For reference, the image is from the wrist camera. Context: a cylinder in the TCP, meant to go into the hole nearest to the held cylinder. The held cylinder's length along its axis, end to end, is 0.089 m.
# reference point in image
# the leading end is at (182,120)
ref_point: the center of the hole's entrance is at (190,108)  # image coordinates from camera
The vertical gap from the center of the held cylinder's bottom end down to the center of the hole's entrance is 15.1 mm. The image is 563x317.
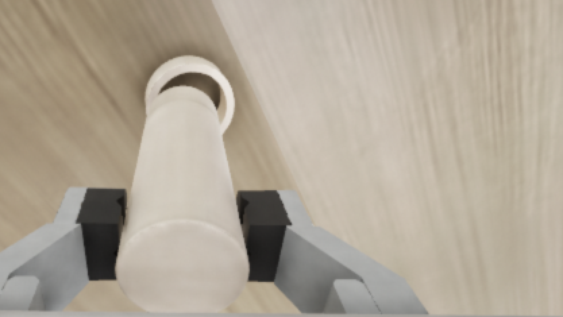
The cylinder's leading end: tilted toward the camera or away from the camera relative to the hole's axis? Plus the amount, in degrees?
away, 2°
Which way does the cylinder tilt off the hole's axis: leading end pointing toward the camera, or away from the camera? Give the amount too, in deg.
away, 2°
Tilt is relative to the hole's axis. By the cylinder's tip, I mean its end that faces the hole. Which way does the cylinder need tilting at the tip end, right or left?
Left
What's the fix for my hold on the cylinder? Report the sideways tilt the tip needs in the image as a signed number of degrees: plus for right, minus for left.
-6°
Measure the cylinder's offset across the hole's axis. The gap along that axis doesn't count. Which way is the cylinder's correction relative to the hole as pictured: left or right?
Right
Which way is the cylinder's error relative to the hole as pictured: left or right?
Left
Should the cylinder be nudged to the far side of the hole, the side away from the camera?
Yes
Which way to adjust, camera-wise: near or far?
Far.
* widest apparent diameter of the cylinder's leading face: 71 px
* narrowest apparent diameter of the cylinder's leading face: 66 px
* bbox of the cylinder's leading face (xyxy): [147, 85, 217, 151]
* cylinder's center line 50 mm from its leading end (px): (183,182)
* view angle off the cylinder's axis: 22°
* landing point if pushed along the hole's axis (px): (178,107)
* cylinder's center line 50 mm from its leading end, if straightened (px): (199,181)
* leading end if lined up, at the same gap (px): (195,121)
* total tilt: 6°
